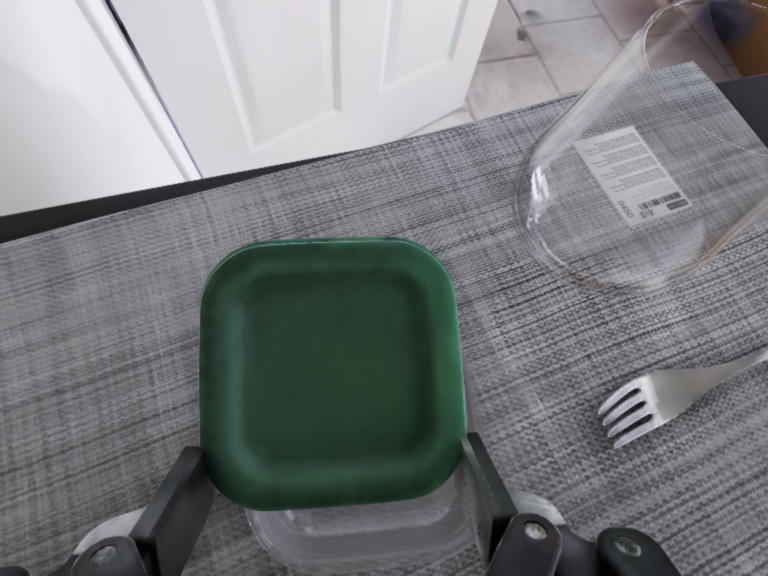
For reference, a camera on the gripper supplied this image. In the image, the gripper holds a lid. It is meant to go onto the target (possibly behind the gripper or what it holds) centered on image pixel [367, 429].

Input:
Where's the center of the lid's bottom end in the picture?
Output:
(333, 364)
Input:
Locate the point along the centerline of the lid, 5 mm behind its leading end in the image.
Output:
(333, 364)
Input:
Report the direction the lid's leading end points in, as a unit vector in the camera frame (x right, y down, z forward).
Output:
[-0.08, 0.13, 0.99]
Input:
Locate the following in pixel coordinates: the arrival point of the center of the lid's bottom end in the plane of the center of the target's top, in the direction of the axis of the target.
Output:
(335, 371)
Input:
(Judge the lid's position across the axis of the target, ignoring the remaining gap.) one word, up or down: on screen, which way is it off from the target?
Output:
up
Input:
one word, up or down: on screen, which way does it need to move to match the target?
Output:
down
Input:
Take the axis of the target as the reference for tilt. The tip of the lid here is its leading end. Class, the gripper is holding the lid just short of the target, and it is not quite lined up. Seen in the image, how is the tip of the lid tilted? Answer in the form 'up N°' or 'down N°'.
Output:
up 13.5°
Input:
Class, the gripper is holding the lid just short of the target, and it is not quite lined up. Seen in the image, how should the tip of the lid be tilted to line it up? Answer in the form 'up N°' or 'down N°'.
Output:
down 13.5°
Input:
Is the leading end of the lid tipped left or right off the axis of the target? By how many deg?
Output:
0.0°
